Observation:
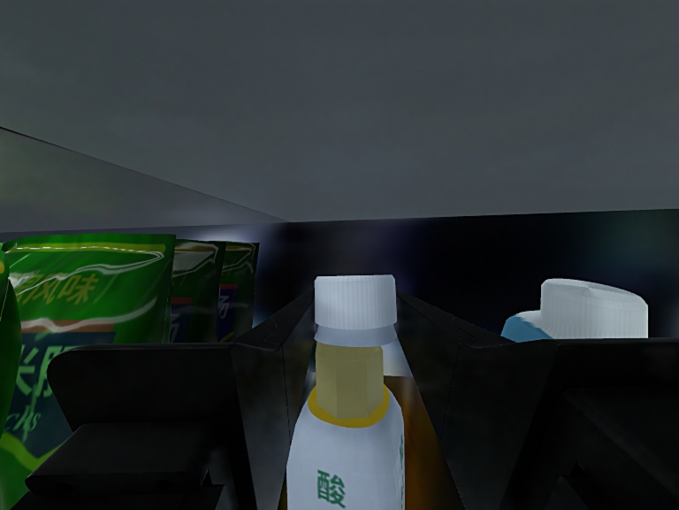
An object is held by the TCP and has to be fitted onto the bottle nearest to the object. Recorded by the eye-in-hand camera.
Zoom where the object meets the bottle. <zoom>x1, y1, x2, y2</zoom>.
<zoom>270, 240, 410, 380</zoom>
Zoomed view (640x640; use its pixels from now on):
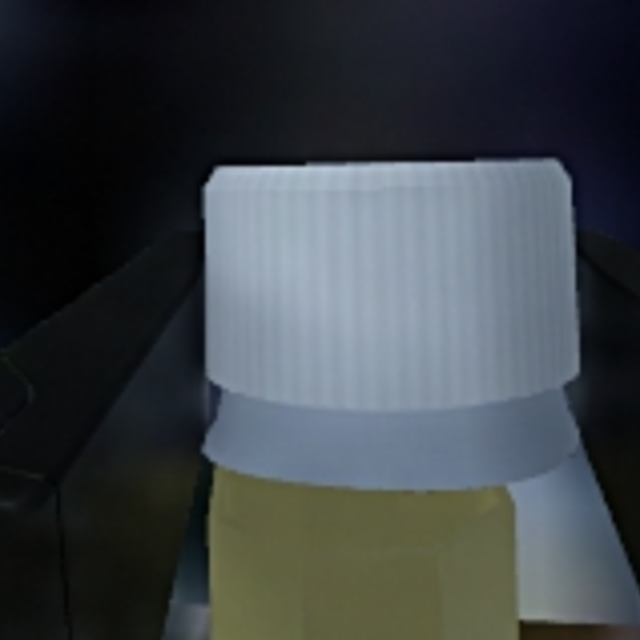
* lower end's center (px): (392, 431)
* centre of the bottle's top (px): (358, 482)
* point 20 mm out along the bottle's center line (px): (354, 283)
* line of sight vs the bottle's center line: 65.7 deg
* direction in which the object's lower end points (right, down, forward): [0.02, 1.00, -0.09]
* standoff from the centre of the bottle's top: 5.2 mm
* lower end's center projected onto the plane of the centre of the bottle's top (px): (393, 483)

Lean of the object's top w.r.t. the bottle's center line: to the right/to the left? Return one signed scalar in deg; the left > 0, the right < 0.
0.5

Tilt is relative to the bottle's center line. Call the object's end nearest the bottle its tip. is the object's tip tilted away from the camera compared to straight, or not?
no
